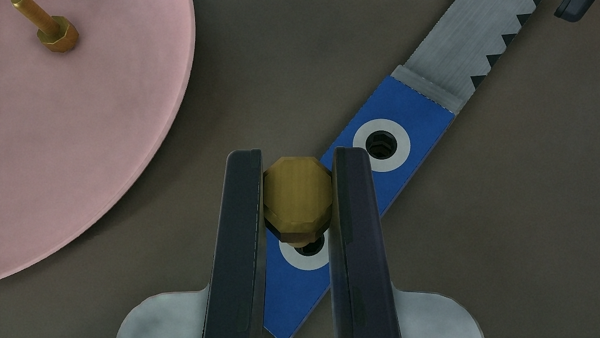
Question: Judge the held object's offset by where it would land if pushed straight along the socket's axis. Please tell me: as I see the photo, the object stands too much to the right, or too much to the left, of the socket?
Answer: Too much to the right
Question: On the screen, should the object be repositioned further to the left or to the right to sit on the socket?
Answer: It should be repositioned further to the left.
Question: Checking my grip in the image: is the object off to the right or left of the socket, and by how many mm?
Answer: Right, 0.9 mm
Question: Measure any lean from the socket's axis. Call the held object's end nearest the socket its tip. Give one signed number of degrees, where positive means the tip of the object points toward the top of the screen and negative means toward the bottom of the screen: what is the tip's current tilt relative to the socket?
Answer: -8
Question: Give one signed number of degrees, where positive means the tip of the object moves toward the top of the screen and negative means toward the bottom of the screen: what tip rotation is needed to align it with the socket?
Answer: 8
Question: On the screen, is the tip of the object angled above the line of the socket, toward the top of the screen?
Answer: No
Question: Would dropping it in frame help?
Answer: No
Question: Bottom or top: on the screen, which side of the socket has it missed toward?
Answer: bottom
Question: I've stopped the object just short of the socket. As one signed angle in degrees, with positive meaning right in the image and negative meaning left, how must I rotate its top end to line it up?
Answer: -7°
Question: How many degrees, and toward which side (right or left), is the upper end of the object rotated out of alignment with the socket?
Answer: 7° to the right
